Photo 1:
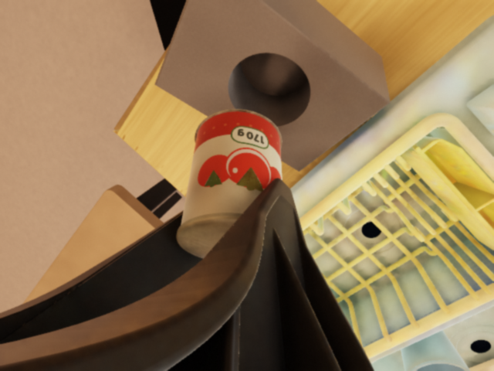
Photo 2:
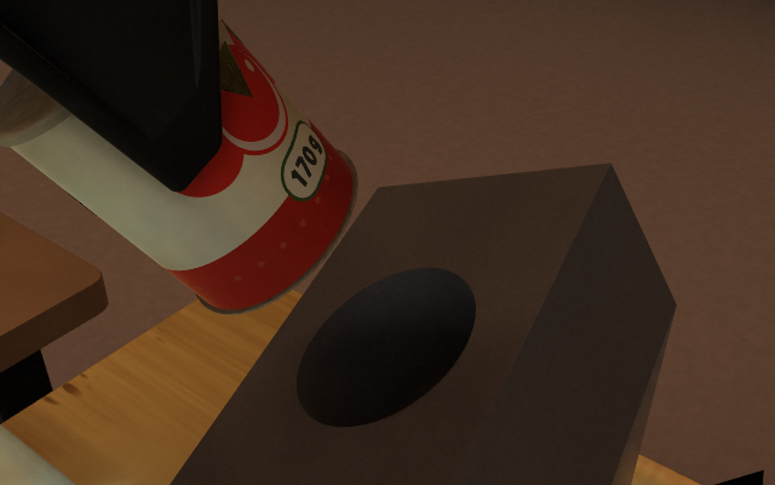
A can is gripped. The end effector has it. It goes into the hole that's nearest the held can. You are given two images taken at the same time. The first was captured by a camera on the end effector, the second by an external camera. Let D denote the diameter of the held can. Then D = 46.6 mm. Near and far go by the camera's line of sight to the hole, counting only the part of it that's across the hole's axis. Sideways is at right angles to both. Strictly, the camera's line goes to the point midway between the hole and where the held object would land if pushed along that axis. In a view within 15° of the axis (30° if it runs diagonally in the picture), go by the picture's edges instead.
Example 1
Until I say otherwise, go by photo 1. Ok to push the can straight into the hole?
No. Tilt the can's rear end 10.3° left, pivoting on its leading end. Shift the can 8.2 mm right and 11.4 mm to the near side. Then slide it straight in.
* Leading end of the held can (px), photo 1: (238, 143)
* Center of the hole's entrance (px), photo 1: (268, 93)
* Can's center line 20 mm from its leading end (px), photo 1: (236, 173)
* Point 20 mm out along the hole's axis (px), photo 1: (262, 115)
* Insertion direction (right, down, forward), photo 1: [0.20, -0.77, 0.61]
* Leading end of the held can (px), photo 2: (273, 226)
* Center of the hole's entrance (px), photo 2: (382, 341)
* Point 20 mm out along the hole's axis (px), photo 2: (338, 282)
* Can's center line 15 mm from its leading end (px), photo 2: (229, 185)
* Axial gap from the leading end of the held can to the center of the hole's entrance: 34.3 mm
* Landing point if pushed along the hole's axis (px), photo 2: (350, 326)
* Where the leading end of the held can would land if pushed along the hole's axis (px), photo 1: (250, 105)

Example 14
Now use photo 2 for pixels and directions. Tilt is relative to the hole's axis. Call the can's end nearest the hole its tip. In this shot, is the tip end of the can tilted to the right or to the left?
It's tilted to the right.

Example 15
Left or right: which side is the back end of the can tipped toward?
Left

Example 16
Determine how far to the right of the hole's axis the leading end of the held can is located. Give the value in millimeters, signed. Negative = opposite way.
-3.9

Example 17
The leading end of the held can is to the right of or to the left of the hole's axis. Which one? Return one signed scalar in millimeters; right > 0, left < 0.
-3.9
